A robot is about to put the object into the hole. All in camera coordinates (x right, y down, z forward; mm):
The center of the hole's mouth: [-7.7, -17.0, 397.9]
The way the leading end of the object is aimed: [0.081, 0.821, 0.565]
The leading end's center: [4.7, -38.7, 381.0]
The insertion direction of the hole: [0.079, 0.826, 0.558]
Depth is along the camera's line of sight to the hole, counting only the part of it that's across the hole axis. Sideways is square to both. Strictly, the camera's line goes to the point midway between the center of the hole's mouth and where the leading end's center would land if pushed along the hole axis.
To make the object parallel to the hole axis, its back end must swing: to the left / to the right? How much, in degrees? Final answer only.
0 degrees

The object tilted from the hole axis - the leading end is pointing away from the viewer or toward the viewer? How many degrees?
1 degree away

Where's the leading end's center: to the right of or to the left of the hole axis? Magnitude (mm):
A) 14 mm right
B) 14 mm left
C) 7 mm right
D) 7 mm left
A

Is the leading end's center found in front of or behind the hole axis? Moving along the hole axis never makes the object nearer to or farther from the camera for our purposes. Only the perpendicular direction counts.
in front
